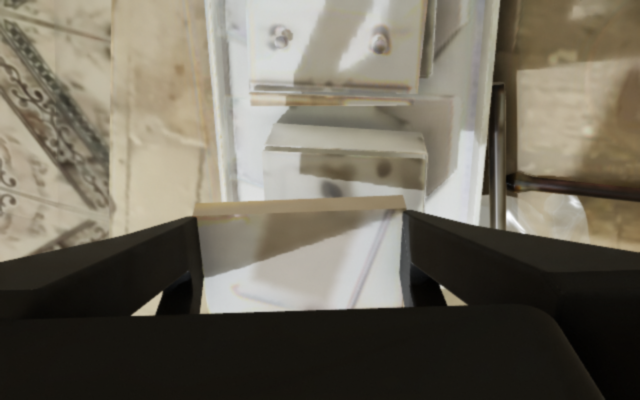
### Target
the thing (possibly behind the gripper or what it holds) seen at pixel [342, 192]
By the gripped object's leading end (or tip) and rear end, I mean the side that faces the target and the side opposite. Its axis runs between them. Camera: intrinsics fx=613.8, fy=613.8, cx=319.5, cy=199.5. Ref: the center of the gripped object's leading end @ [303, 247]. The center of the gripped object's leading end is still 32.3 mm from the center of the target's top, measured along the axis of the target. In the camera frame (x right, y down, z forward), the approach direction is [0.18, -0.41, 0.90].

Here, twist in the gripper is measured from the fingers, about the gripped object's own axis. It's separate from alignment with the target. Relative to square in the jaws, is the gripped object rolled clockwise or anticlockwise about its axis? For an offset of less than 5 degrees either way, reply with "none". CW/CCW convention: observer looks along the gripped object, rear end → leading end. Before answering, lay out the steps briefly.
Across its leading end, its midline runs from [204, 253] to [401, 242]
Square in the fingers, that would run from [204, 250] to [401, 245]
So it's rolled about 2° anticlockwise
Answer: none
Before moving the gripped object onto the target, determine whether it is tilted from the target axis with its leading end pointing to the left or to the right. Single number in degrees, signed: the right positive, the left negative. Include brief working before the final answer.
Leading end at [303, 247]
10 mm back along its center line: [303, 274]
If it were straight, that would be at [294, 269]
The difference has a component of 10.8 px to the right
At about 4.53 px/mm, that's 10.8 / 4.53 = 2.4 mm
Its rear end leans asin(2.4 / 10) = 14° that way, so its leading end points to the left
Answer: -14
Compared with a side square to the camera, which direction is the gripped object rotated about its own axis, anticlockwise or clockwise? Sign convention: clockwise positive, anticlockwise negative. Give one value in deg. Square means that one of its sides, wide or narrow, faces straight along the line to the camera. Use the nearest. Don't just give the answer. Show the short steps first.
Across its leading end, its midline runs from [204, 253] to [401, 242]
Square to the camera, that would run from [204, 248] to [401, 246]
So it's rolled about 3° anticlockwise
Answer: -3
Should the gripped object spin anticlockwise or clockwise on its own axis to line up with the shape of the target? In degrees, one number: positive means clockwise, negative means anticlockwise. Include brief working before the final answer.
Across its leading end, its midline runs from [204, 253] to [401, 242]
Matched to the target, that would run from [204, 251] to [401, 243]
So it's rolled about 1° anticlockwise
Answer: 1
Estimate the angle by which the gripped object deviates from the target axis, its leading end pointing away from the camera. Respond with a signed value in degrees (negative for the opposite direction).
-3
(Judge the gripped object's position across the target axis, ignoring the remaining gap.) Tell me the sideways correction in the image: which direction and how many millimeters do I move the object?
Right, 4.1 mm
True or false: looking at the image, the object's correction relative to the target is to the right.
True
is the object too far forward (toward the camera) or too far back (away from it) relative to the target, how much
too far back, 1.8 mm
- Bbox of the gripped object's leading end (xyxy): [195, 191, 403, 298]
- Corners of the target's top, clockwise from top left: [260, 150], [428, 157], [423, 235], [264, 224]
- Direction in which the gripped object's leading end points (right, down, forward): [-0.03, -0.53, 0.85]
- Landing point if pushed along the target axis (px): [326, 192]
